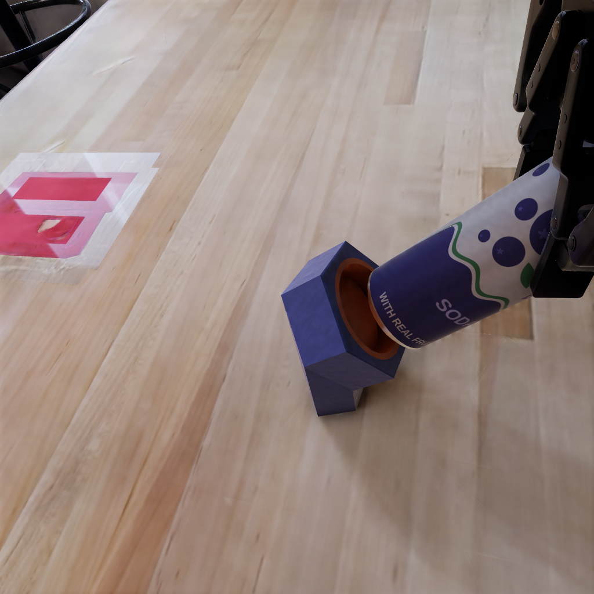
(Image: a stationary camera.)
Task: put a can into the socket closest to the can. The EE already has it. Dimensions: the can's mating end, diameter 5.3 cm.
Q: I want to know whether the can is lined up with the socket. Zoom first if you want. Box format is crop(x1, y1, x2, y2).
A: crop(210, 90, 580, 460)
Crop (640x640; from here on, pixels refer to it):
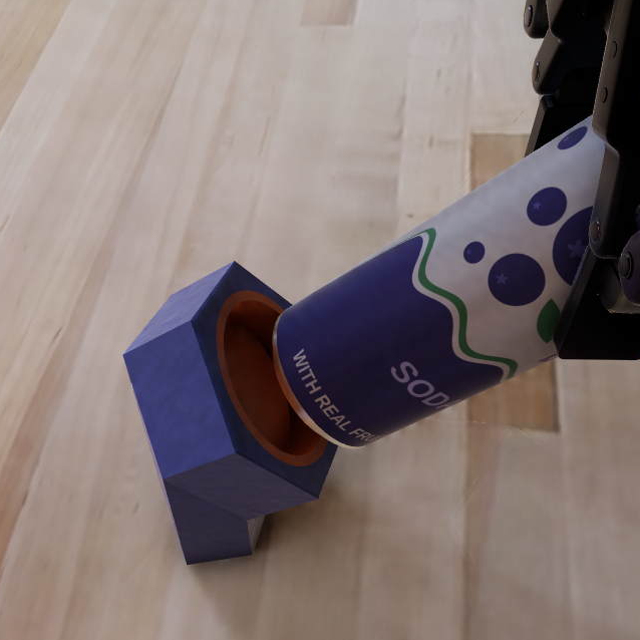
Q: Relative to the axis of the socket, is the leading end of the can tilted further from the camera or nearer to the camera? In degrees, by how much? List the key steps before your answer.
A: Leading end at (316, 381)
50 mm back along its center line: (441, 313)
If it were straight, that would be at (452, 327)
The difference has a component of 3.1 px nearer to the camera
At about 1.11 px/mm, that's 3.1 / 1.11 = 2.8 mm
Its rear end leans asin(2.8 / 50) = 3° that way, so its leading end points further from the camera
Answer: 3 deg further
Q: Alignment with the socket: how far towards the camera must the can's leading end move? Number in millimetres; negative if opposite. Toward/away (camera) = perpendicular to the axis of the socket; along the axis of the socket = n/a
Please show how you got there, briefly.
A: Leading end at (316, 381), socket at (276, 376)
Gap along the axis ≈ 6.4 mm
Pushed straight in, it lands at (301, 387)
Its miss has a component of 17.9 px further from the camera
Scale that way ≈ 1.45 px/mm
Offset = 17.9 / 1.45 = 12.3 mm
Answer: +12.3
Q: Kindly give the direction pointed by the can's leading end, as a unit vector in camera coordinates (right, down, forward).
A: [-0.64, 0.43, 0.64]
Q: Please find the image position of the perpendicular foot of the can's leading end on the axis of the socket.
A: (292, 369)
